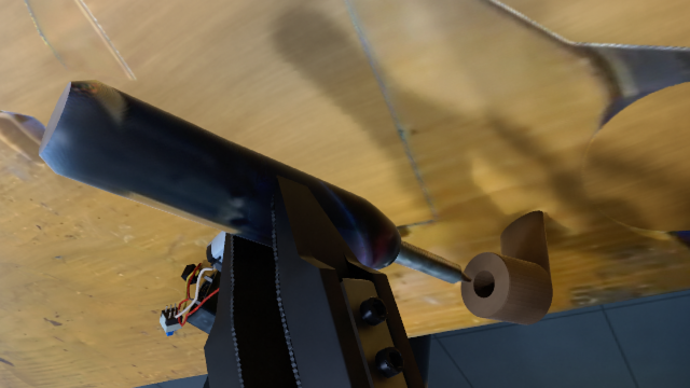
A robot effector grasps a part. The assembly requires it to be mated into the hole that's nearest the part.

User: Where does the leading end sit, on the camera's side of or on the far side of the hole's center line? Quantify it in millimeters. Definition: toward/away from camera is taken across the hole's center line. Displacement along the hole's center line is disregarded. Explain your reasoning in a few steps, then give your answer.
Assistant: Leading end at (470, 280), hole at (483, 284)
Gap along the axis ≈ 2.2 mm
Pushed straight in, it lands at (475, 281)
Its miss has a component of 8.7 px away from the camera
Scale that way ≈ 2.22 px/mm
Offset = 8.7 / 2.22 = 3.9 mm
=> 3.9 mm to the far side
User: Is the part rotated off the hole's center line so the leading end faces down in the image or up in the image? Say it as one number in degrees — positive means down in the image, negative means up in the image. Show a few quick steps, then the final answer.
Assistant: Leading end at (470, 280)
50 mm back along its center line: (359, 236)
If it were straight, that would be at (346, 254)
The difference has a component of 19.6 px up in the image
At about 3.51 px/mm, that's 19.6 / 3.51 = 5.6 mm
Its tail end leans asin(5.6 / 50) = 6° that way, so its leading end points down in the image
=> 6
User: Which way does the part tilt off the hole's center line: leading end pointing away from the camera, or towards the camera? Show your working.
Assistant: If it were straight, the part would be seen about 46° from end-on
It's seen about 41° from end-on
Its tail end leans 46 - 41 = 5° towards the camera, so its leading end points away from the camera
=> away
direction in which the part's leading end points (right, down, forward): [0.76, 0.34, 0.55]
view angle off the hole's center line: 44°
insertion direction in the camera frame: [0.83, 0.23, 0.50]
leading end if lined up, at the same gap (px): (479, 283)
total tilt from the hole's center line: 8°
